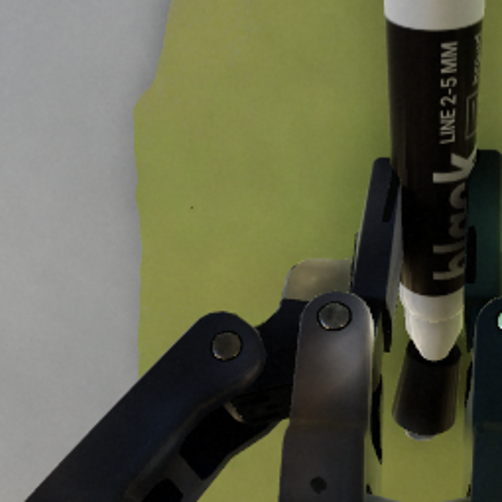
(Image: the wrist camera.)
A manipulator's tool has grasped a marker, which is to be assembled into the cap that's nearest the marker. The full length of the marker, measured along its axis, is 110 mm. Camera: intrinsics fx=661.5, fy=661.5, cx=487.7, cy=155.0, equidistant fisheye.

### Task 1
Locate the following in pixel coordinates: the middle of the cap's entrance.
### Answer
[433, 351]

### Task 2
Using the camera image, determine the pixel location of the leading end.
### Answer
[434, 349]

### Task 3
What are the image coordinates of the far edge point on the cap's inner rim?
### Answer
[436, 335]

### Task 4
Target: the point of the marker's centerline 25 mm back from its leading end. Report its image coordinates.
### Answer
[433, 281]

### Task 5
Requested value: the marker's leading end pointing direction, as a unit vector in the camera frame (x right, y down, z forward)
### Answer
[-0.05, 0.84, 0.54]

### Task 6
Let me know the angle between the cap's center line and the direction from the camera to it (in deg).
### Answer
53

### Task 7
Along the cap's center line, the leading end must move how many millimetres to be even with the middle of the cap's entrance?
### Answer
3 mm

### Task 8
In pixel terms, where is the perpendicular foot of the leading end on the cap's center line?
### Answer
[435, 342]

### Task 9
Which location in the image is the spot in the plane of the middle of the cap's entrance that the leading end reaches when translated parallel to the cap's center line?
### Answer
[432, 357]

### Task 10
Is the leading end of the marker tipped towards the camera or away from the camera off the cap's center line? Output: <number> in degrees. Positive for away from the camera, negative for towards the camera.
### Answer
14

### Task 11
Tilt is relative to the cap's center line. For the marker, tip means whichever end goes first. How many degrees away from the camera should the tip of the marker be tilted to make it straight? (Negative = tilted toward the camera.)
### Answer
-14°

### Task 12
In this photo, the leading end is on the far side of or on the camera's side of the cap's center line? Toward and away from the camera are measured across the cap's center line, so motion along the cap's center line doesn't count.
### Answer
camera's side

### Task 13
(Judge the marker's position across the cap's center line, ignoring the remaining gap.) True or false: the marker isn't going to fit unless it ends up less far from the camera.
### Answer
False
